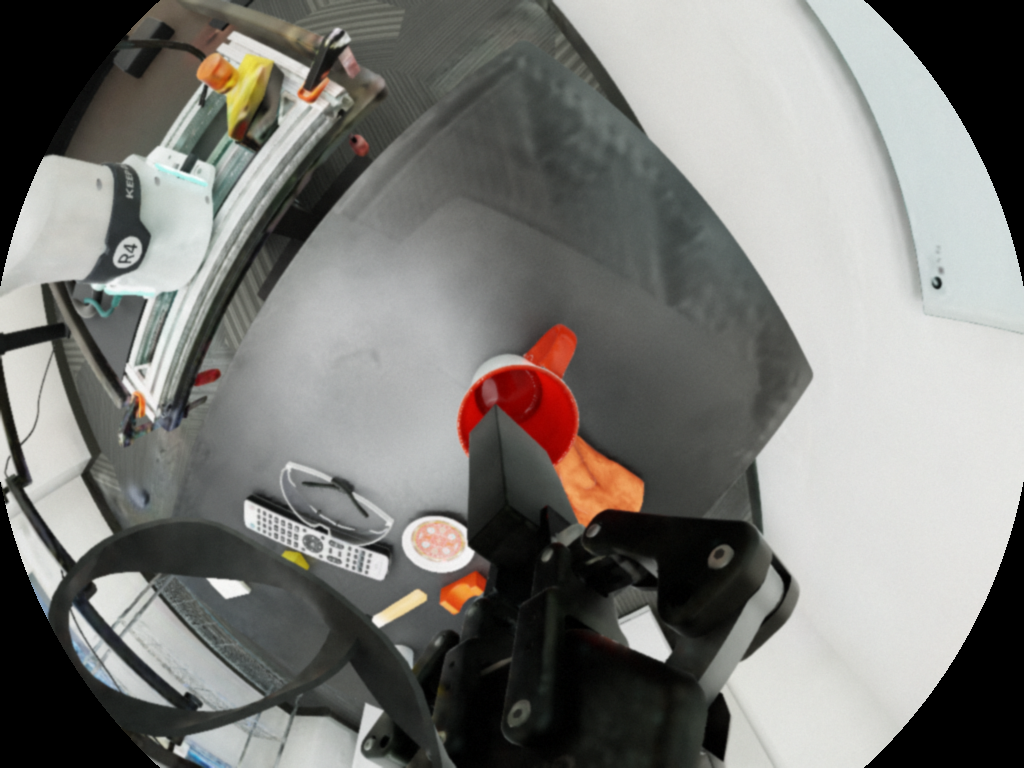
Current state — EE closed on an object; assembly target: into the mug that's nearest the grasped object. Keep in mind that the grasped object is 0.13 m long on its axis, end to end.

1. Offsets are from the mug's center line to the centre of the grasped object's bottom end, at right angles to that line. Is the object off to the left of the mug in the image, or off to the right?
It's off to the left.
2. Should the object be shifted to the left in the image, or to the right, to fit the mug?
It should be shifted to the right.
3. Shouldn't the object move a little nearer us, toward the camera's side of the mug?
Yes
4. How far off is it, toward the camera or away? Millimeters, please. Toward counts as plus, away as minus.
-8.5 mm
